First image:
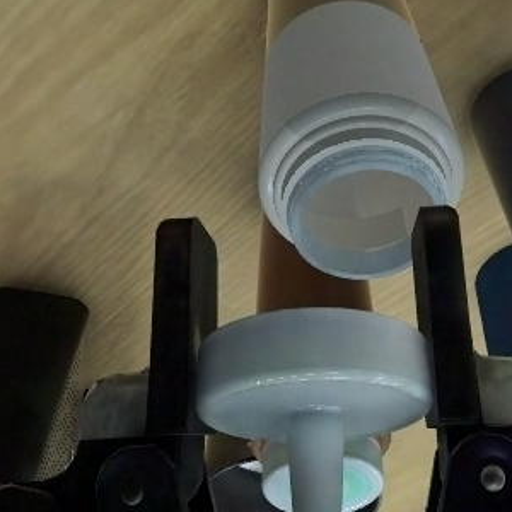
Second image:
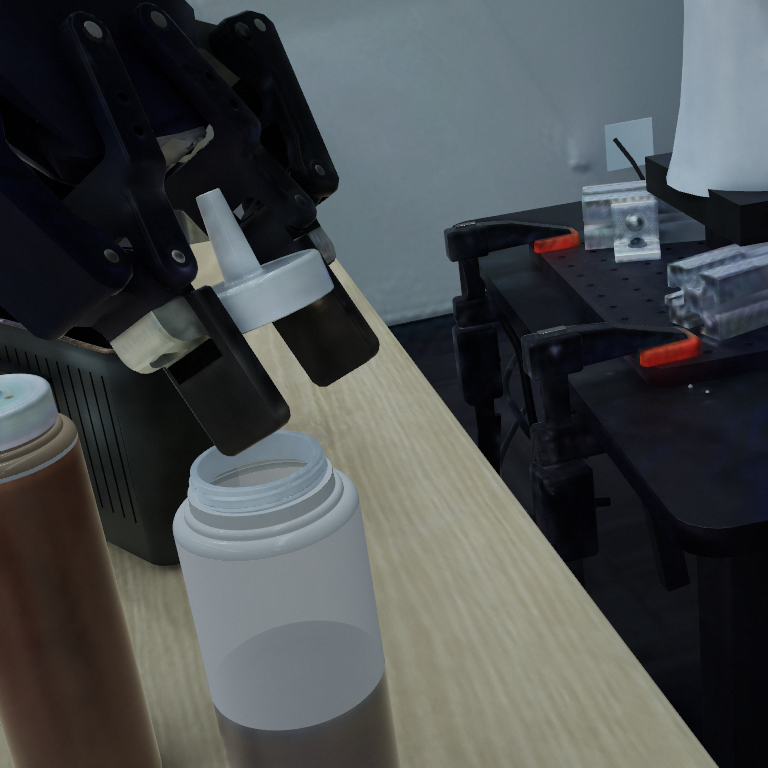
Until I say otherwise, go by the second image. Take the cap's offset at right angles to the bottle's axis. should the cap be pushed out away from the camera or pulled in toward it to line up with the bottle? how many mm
pulled in toward the camera, 10 mm

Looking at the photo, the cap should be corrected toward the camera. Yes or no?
Yes

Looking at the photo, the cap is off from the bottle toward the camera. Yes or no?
No

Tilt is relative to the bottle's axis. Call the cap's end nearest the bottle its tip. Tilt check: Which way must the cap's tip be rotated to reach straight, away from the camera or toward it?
The tip must be rotated 12° away from the camera.

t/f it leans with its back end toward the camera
false

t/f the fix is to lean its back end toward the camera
true

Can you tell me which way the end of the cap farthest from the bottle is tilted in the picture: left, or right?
Left

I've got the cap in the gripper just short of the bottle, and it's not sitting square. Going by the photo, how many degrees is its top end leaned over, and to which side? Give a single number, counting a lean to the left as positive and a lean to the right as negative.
13°

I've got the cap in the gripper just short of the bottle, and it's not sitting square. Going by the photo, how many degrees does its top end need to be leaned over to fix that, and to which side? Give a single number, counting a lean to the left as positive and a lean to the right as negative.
-13°

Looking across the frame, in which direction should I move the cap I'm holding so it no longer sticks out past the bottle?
To the left.

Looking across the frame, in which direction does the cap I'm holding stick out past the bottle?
To the right.

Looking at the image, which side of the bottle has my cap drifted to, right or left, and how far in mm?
Right, 8 mm
